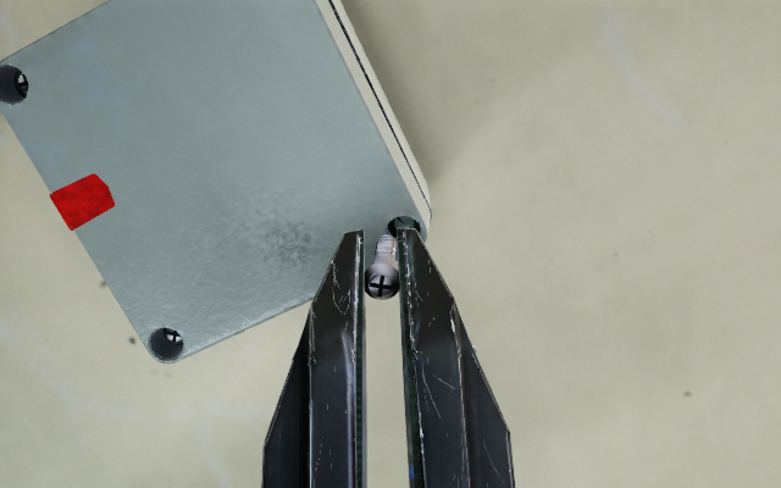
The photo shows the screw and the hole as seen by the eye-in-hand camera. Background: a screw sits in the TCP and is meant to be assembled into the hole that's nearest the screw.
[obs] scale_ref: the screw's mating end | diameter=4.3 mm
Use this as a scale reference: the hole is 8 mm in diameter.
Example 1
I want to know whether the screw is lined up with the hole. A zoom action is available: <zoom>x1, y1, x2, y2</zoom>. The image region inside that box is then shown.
<zoom>320, 180, 450, 310</zoom>
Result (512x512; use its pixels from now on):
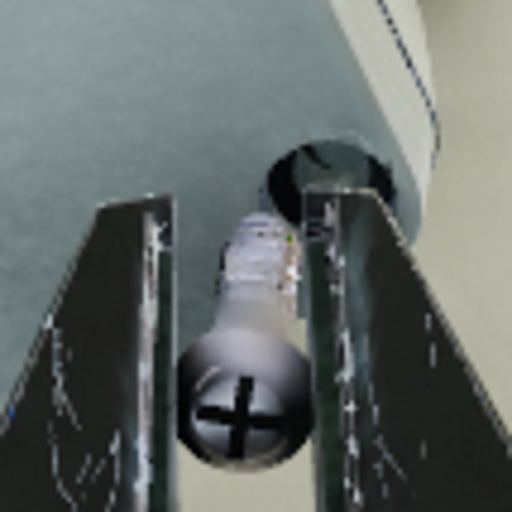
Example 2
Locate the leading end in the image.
[262, 245]
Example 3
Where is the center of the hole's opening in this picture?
[328, 212]
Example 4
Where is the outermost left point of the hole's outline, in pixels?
[256, 211]
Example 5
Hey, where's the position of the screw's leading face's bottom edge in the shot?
[262, 281]
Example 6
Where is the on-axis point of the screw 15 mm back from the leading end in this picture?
[249, 347]
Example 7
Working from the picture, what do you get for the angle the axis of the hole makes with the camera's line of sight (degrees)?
14.5
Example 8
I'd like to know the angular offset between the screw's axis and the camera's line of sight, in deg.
19.9
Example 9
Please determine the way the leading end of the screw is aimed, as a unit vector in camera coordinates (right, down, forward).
[0.04, -0.34, 0.94]
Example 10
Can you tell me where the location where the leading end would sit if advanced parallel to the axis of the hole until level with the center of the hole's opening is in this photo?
[268, 211]
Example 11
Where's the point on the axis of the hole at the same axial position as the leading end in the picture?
[324, 245]
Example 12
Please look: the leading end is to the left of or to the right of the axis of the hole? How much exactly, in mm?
3 mm left
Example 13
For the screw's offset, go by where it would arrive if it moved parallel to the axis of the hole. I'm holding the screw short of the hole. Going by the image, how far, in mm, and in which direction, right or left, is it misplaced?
3 mm, left
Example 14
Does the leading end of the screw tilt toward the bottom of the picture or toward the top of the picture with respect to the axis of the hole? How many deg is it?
4.7 degrees up
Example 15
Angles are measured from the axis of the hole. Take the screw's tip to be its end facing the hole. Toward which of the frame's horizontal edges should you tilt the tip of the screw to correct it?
Toward the bottom edge
